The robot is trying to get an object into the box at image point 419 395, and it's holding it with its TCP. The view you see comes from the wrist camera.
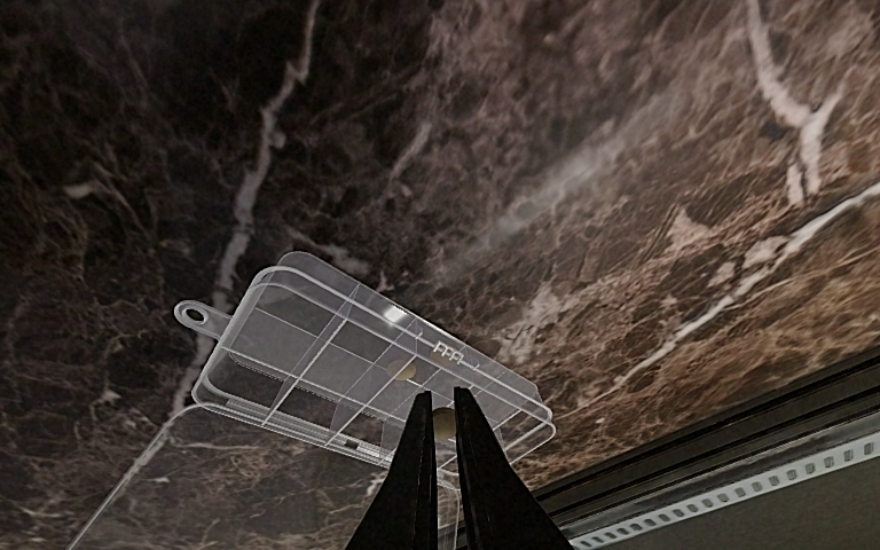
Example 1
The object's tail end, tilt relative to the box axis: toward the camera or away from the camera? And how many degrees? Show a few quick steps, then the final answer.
If it were straight, the object would be seen about 57° from end-on
It's seen about 45° from end-on
Its tail end leans 57 - 45 = 12° toward the camera, so its leading end points away from the camera
So: 12° toward
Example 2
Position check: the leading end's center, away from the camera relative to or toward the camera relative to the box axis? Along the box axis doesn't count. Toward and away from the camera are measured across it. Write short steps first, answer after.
Leading end at (443, 417), box at (419, 395)
Gap along the axis ≈ 2.4 mm
Pushed straight in, it lands at (443, 410)
Its miss has a component of 17.2 px away from the camera
Scale that way ≈ 1.74 px/mm
Offset = 17.2 / 1.74 = 9.9 mm
So: away
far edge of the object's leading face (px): (443, 429)
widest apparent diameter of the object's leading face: 32 px
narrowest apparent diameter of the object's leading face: 26 px
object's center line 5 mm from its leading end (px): (444, 428)
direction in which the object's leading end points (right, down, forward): [-0.04, -0.30, 0.95]
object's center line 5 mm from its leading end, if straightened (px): (444, 430)
